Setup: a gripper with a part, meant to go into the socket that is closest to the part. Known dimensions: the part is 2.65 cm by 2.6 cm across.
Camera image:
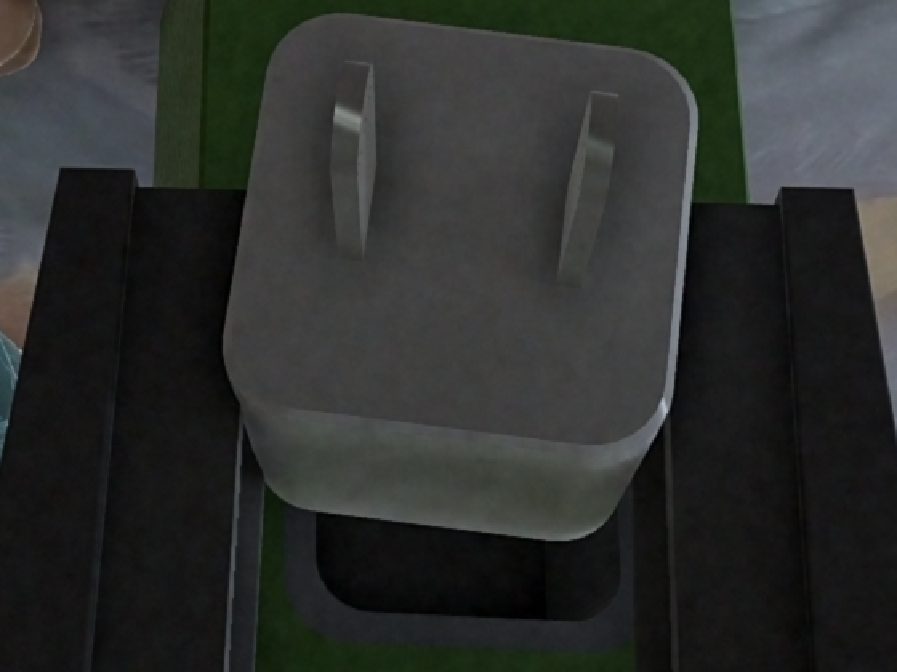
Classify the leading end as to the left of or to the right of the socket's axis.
left

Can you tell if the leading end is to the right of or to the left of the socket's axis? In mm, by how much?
8.8 mm left

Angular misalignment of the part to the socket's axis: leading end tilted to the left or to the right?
right

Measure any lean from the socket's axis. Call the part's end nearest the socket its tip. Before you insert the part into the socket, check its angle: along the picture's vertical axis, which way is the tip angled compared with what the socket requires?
Up

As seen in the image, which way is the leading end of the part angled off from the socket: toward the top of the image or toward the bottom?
top

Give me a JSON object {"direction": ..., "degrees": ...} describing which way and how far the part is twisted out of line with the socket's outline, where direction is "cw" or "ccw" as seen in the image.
{"direction": "cw", "degrees": 7}

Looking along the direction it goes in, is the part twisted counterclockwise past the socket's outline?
No.

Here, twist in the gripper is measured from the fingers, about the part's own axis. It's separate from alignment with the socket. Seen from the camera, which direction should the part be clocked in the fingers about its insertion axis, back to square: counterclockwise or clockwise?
counterclockwise

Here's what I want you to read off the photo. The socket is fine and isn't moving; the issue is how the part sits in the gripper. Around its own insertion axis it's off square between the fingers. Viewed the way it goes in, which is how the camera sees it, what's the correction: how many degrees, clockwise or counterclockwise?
6 degrees counterclockwise

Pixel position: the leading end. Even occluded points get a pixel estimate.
(453, 355)

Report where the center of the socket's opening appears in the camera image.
(469, 466)

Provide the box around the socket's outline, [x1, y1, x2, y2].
[315, 312, 623, 623]

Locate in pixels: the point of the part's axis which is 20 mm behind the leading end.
(461, 268)

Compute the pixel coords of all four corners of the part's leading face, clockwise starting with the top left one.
(300, 170), (647, 213), (614, 550), (248, 504)

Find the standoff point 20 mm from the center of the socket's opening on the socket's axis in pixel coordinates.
(541, 388)

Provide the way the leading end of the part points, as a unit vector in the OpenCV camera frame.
[-0.03, 0.28, 0.96]

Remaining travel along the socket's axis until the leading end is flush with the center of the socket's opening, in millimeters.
25.9 mm

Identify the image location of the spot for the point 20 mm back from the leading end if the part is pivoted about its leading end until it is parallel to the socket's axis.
(538, 244)

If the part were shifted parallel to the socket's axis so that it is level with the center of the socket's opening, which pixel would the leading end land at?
(371, 462)

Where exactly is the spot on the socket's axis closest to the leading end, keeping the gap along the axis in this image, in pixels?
(566, 361)

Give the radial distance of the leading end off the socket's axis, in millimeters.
8.8
